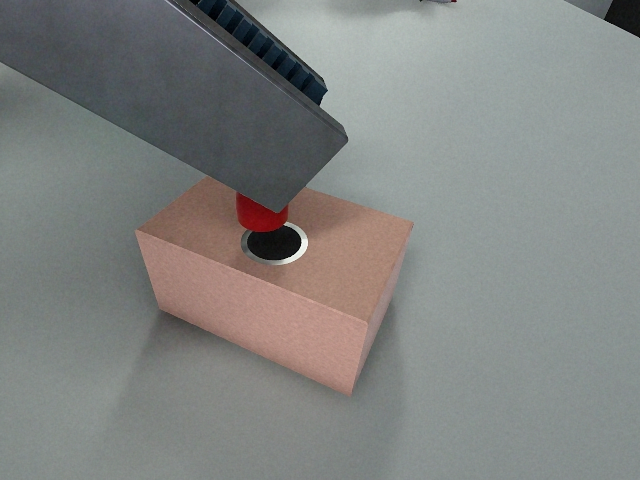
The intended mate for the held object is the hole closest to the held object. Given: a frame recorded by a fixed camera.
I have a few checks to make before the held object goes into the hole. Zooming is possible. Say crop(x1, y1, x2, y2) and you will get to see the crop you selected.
crop(200, 150, 340, 290)
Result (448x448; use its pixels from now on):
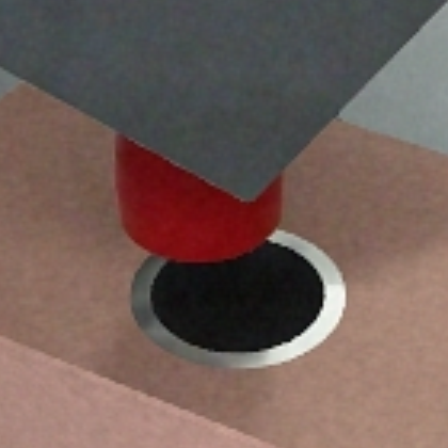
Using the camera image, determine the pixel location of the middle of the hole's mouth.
(238, 292)
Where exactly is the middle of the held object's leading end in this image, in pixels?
(201, 209)
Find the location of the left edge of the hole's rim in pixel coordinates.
(150, 294)
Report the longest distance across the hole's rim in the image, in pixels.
175 px
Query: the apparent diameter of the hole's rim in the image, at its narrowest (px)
116 px
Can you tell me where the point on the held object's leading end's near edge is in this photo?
(202, 264)
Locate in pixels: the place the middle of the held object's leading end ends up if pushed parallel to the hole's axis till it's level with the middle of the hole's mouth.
(204, 279)
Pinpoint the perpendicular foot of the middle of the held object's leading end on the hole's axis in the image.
(237, 222)
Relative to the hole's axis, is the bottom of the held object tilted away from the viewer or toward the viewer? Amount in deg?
Away, 1 degree
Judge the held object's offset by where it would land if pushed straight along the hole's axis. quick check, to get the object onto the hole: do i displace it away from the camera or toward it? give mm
toward the camera, 1.9 mm
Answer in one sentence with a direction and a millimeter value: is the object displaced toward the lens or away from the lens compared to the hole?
It is displaced 1.9 mm away from the lens.
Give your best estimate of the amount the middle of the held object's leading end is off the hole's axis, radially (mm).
3.6 mm
